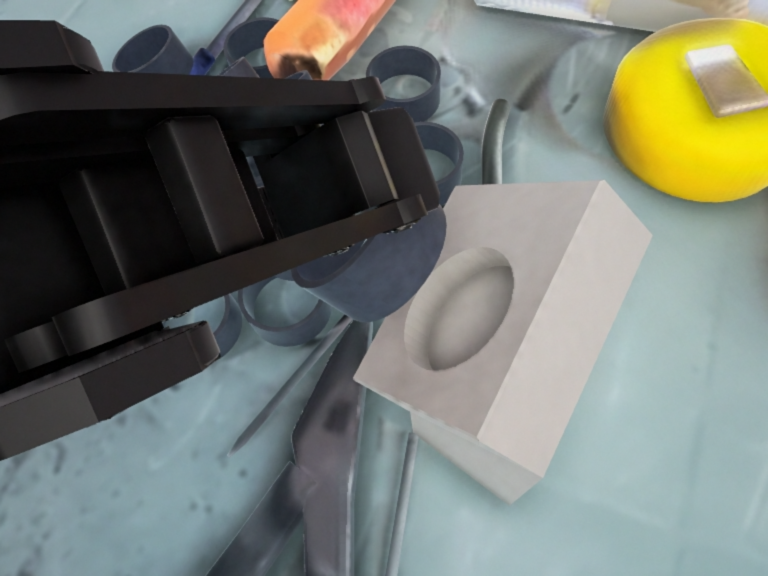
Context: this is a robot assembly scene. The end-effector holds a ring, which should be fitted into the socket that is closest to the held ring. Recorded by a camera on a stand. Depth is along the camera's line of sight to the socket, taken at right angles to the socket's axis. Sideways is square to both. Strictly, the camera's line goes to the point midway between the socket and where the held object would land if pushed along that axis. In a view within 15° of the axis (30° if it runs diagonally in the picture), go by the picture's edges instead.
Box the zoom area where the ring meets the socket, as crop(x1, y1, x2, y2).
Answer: crop(300, 170, 640, 510)
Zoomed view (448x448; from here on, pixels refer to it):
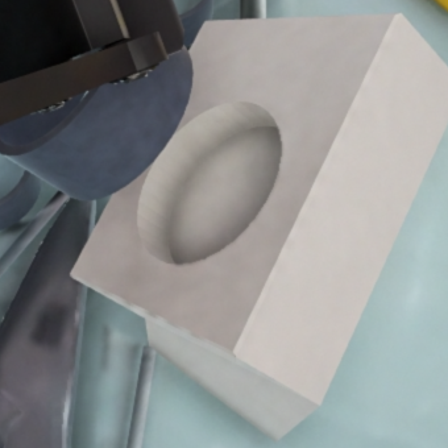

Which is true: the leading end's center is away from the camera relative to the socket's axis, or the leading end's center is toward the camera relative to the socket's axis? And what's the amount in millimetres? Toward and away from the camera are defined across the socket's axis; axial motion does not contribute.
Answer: 3.1 mm toward

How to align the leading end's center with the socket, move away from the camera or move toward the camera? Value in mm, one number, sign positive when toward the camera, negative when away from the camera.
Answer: -3.1

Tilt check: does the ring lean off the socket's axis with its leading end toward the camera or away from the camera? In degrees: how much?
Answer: 1° away

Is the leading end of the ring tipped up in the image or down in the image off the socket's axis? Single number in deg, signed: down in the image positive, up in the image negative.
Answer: 0
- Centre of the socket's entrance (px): (204, 180)
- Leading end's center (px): (119, 115)
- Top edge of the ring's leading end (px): (175, 38)
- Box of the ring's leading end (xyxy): [54, 36, 192, 200]
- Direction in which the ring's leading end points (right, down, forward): [0.69, 0.47, 0.54]
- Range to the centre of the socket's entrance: 13.9 cm
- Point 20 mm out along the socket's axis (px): (125, 121)
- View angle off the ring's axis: 58°
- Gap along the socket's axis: 23.5 mm
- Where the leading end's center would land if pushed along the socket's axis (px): (214, 186)
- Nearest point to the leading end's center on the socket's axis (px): (110, 110)
